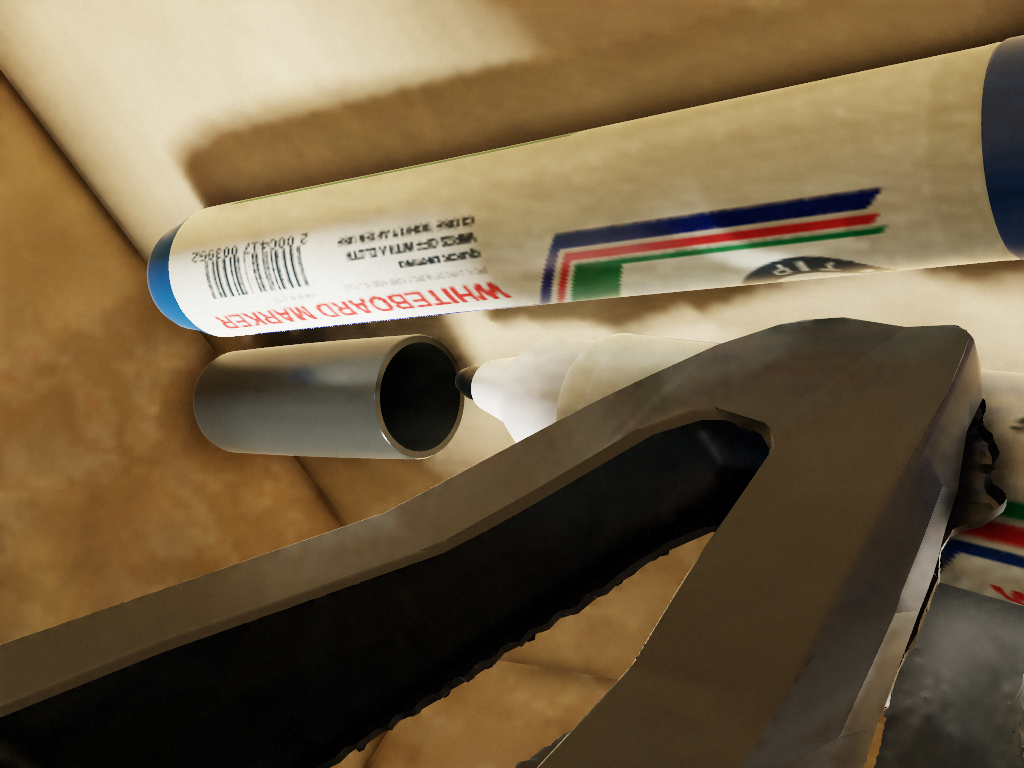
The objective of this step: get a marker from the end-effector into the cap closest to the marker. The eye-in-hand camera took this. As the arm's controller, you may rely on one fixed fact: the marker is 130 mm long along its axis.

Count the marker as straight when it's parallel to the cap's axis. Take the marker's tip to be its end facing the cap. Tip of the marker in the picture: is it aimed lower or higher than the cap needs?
higher
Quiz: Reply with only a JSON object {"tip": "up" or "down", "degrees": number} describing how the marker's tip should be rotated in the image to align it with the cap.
{"tip": "down", "degrees": 7}
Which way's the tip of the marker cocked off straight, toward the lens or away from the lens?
Away
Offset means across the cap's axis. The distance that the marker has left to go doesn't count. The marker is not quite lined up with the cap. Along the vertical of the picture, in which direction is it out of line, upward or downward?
Upward
